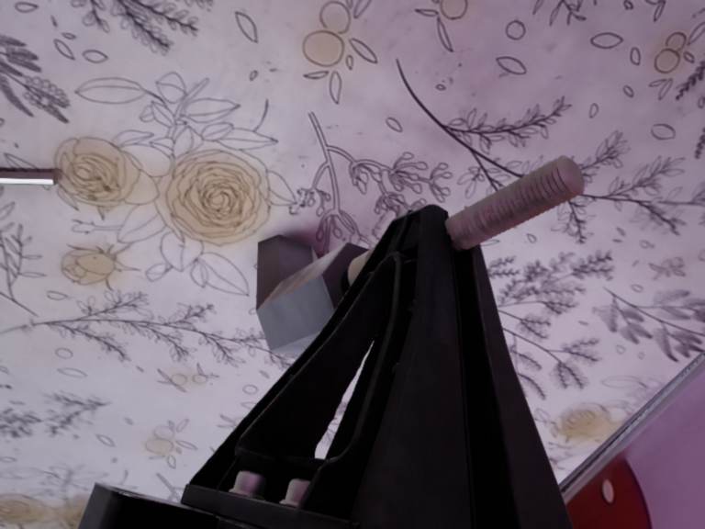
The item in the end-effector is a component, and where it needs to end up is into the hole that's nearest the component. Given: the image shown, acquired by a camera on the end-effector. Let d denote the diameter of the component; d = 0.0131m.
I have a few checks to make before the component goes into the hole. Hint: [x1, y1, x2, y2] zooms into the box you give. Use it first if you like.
[250, 130, 550, 430]
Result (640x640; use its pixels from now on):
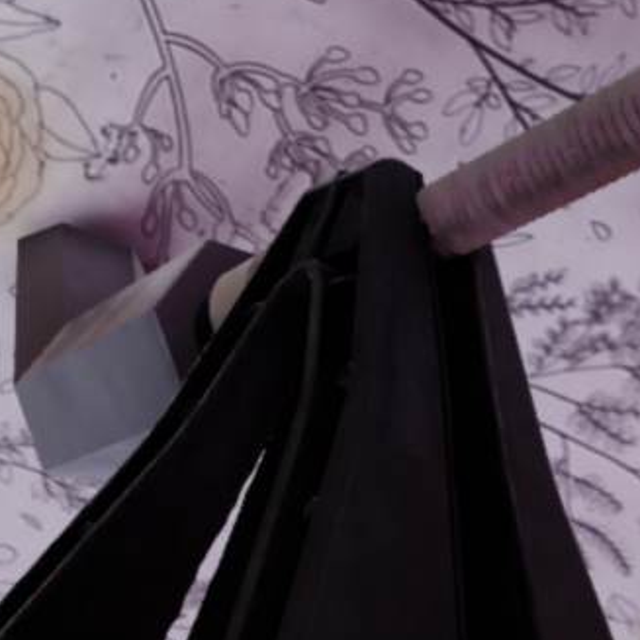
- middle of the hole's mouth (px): [245, 336]
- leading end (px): [249, 322]
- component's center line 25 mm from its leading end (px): [391, 248]
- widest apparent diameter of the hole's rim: 119 px
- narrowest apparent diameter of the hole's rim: 96 px
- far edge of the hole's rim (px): [288, 316]
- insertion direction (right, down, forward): [-0.51, 0.27, 0.82]
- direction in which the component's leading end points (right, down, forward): [-0.60, 0.34, 0.72]
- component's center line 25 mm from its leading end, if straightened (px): [373, 262]
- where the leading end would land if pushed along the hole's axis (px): [215, 338]
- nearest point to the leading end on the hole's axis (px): [280, 320]
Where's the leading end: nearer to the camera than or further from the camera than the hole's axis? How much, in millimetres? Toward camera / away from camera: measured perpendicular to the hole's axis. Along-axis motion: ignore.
4.4 mm nearer
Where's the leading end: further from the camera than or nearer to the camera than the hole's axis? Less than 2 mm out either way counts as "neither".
nearer
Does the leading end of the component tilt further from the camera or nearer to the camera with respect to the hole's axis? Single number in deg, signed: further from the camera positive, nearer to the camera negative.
-8
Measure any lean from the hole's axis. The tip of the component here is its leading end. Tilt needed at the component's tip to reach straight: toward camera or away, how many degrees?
Away, 8°
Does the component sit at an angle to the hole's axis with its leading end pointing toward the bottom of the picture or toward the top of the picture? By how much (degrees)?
1° down
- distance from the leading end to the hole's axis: 4.7 mm
